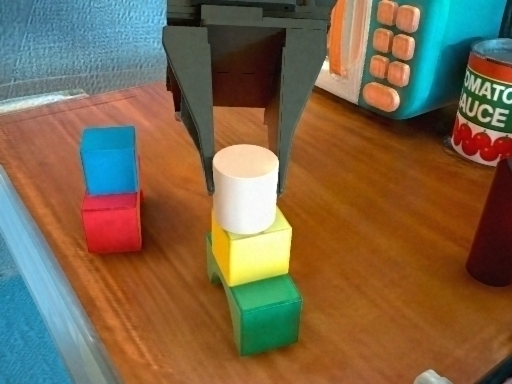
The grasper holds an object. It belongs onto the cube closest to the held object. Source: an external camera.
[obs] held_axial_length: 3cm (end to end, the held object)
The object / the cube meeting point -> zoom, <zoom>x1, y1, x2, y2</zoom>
<zoom>170, 120, 320, 270</zoom>
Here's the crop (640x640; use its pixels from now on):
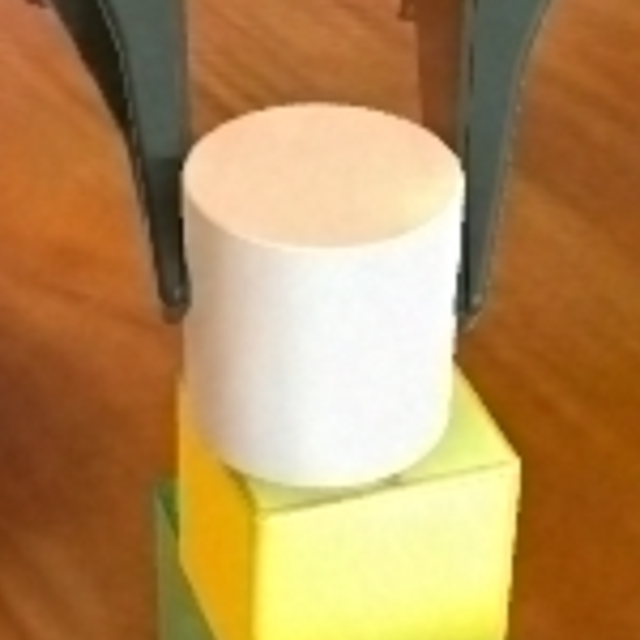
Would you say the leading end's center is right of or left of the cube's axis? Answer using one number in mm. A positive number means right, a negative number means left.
-3
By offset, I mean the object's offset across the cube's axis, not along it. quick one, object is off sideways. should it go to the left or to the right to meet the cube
to the right
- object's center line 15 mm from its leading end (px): (320, 293)
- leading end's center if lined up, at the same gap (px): (347, 404)
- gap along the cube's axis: 1 mm
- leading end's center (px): (317, 407)
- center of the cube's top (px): (347, 412)
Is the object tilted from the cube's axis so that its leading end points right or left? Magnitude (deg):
0°
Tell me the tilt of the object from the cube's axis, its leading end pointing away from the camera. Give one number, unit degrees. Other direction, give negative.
1
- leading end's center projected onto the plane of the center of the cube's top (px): (317, 415)
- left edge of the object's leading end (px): (186, 403)
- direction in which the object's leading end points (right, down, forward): [-0.03, 0.82, 0.57]
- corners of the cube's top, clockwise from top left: (172, 364), (428, 317), (531, 462), (253, 520)
